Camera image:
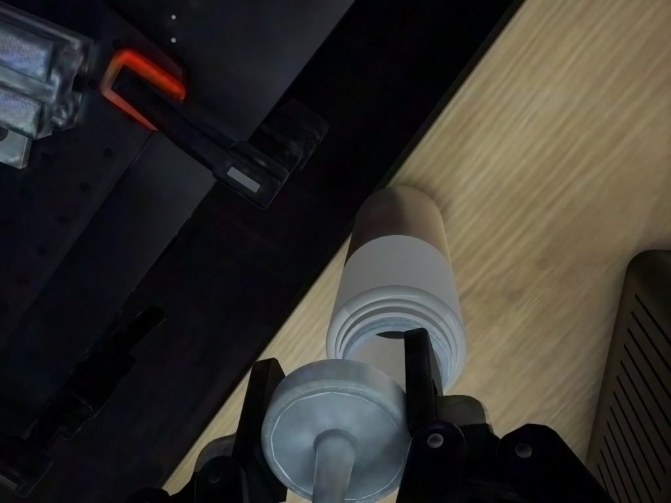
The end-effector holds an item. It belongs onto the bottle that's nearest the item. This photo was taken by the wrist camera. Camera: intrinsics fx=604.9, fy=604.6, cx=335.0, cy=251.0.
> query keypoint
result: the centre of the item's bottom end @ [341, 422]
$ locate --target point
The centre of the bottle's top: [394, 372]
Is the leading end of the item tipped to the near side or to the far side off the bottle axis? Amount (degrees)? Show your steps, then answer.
If it were straight, the item would be seen about 37° from end-on
It's seen about 38° from end-on
Its back end leans 38 - 37 = 1° to the far side, so its leading end points to the near side
Answer: near side, 1°
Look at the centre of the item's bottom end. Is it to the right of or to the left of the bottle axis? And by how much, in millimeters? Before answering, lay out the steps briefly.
Leading end at [341, 422], bottle at [394, 372]
Gap along the axis ≈ 34.4 mm
Pushed straight on, it lands at [351, 356]
Its miss has a component of 44.7 px left
Scale that way ≈ 3.11 px/mm
Offset = 44.7 / 3.11 = 14.4 mm
Answer: left, 14.4 mm
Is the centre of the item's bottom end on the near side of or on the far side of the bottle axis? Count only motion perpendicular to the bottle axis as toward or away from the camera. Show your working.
Leading end at [341, 422], bottle at [394, 372]
Gap along the axis ≈ 34.4 mm
Pushed straight on, it lands at [351, 356]
Its miss has a component of 11.8 px to the near side
Scale that way ≈ 2.68 px/mm
Offset = 11.8 / 2.68 = 4.4 mm
Answer: near side
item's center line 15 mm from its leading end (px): [334, 460]
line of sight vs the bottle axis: 32°
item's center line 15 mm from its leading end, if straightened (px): [335, 459]
